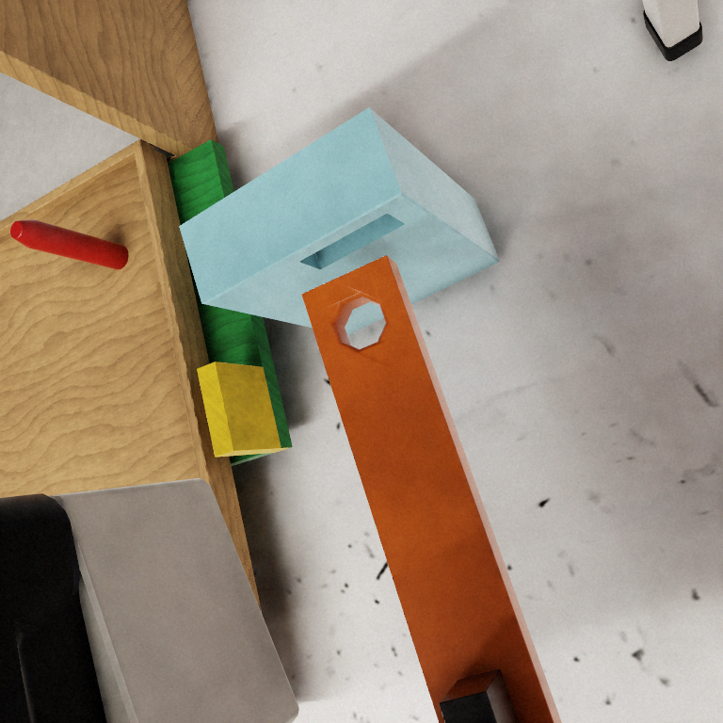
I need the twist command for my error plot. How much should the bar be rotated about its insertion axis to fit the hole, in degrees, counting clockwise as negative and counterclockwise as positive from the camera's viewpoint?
7°
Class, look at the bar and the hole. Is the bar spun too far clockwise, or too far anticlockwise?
clockwise
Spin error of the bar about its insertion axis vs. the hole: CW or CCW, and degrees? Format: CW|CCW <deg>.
CW 7
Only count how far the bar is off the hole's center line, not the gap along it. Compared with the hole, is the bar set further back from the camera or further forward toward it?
Further forward
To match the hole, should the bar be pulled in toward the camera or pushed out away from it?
Pushed out
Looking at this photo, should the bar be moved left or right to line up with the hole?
It should be moved right.
